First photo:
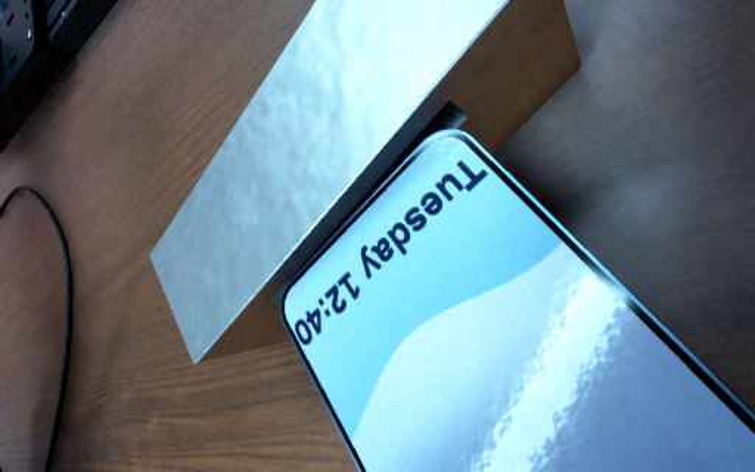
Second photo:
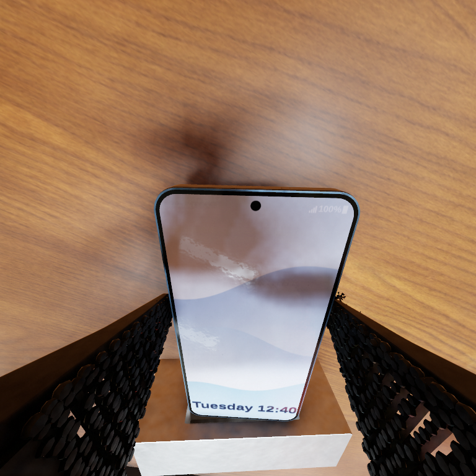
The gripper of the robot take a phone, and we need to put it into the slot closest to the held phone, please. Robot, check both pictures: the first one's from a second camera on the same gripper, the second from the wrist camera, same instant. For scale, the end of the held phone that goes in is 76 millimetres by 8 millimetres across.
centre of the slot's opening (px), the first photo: (360,217)
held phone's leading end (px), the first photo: (358,218)
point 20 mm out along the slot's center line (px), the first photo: (398,270)
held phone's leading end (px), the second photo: (242,411)
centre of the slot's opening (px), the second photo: (242,409)
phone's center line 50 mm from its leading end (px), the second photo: (245,369)
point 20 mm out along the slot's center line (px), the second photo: (243,393)
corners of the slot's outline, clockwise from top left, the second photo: (188,400), (294,397), (300,419), (184,423)
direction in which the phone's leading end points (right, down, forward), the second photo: [-0.02, 0.91, 0.41]
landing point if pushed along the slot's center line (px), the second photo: (242,412)
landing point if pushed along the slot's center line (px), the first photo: (356,216)
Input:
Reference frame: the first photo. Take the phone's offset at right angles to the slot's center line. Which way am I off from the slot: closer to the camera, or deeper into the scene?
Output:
Closer to the camera.
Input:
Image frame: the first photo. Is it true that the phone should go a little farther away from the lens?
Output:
Yes
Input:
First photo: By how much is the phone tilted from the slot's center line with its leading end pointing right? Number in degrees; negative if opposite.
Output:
0
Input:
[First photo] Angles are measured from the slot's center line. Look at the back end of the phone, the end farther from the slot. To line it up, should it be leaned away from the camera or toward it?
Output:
Away
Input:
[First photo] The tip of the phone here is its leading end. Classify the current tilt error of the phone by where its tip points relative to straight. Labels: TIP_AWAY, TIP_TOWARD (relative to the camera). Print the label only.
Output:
TIP_AWAY
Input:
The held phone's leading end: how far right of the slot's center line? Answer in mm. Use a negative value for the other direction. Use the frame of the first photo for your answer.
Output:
-0.7
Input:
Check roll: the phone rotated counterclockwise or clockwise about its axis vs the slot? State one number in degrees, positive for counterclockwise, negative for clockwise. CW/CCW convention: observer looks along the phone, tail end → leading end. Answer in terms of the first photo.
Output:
-5
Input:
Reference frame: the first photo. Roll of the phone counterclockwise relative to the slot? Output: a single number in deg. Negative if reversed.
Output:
-5
